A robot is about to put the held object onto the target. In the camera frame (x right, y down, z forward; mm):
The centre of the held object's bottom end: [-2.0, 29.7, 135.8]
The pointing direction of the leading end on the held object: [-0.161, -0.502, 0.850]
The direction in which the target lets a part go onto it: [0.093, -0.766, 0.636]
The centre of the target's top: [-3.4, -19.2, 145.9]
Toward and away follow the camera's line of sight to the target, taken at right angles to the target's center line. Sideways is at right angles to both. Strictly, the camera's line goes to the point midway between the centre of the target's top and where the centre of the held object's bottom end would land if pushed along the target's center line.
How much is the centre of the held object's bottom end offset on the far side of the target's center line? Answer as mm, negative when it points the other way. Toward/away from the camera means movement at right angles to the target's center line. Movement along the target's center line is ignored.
23.0
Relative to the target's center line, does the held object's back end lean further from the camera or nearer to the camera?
nearer
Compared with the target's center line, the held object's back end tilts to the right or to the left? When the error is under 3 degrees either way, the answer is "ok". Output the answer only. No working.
right
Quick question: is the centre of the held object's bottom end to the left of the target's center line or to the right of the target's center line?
right
